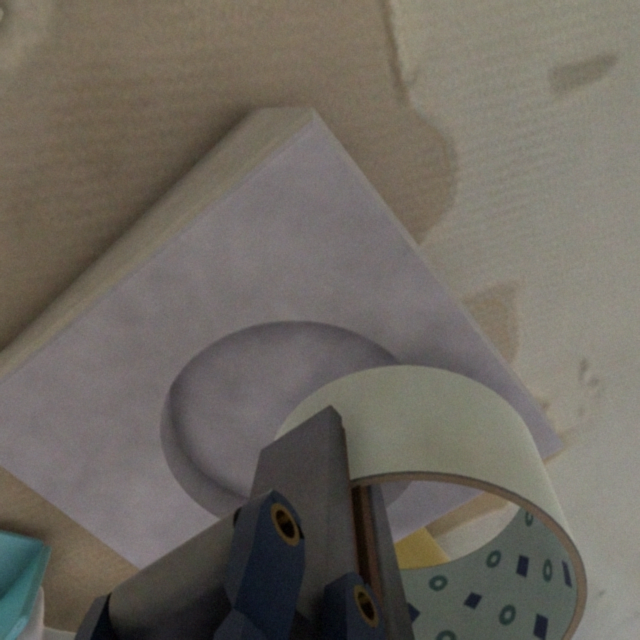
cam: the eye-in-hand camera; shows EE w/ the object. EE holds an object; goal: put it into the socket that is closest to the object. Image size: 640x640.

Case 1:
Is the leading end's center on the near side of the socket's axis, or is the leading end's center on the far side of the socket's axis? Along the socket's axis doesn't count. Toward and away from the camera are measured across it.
far side
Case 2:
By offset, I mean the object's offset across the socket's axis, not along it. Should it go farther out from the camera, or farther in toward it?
Farther in toward the camera, 5.8 mm.
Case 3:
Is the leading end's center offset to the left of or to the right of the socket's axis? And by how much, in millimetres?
right, 32.0 mm
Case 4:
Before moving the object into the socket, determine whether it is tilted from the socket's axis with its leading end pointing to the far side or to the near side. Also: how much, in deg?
far side, 1 degree
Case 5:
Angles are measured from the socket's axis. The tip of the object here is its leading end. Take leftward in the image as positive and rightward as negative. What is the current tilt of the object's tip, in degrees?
-4°
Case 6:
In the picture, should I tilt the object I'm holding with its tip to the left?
Yes
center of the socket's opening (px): [294, 439]
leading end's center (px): [400, 479]
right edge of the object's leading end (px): [537, 475]
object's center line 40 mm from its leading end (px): [410, 589]
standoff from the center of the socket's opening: 15.7 mm
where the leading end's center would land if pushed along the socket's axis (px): [394, 446]
